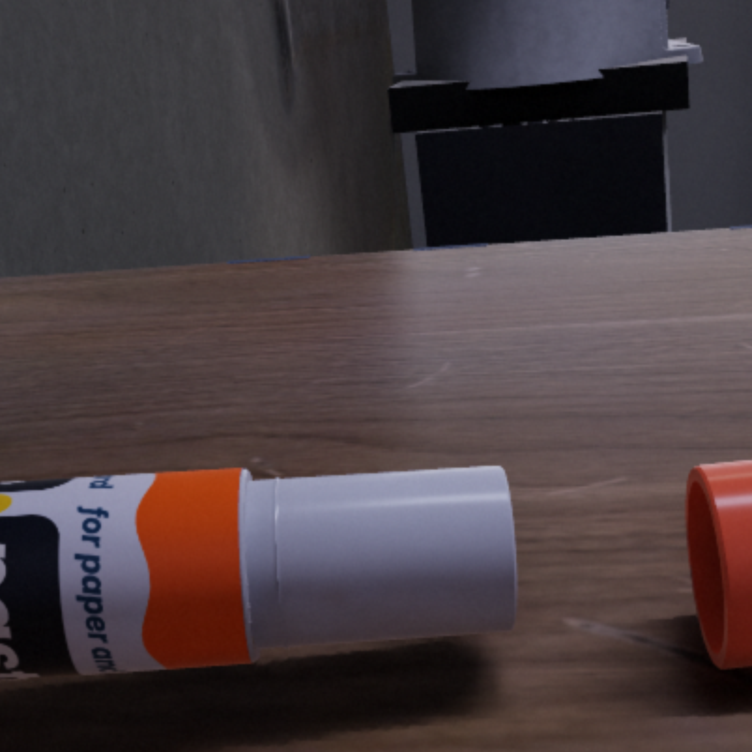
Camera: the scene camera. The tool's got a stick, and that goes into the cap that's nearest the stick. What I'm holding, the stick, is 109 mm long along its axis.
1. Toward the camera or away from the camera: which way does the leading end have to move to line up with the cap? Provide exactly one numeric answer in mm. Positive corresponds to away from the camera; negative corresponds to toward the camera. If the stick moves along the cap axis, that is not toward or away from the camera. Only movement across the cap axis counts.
-1.6
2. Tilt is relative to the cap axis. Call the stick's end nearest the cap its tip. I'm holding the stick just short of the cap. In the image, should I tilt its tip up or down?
Up
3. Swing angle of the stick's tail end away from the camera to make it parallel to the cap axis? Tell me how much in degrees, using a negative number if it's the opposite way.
+5
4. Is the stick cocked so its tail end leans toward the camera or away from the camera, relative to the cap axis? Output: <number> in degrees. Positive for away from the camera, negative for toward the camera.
-5
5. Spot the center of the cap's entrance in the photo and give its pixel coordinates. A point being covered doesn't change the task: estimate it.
[705, 566]
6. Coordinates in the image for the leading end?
[506, 548]
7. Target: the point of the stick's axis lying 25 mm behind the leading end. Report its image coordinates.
[305, 561]
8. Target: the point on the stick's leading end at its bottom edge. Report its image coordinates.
[512, 631]
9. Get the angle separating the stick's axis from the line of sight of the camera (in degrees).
84
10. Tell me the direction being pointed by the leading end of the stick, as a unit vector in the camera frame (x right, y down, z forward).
[1.00, -0.06, 0.07]
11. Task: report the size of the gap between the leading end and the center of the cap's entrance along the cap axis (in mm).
24.0
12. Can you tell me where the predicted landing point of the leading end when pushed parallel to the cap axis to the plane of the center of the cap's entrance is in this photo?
[698, 527]
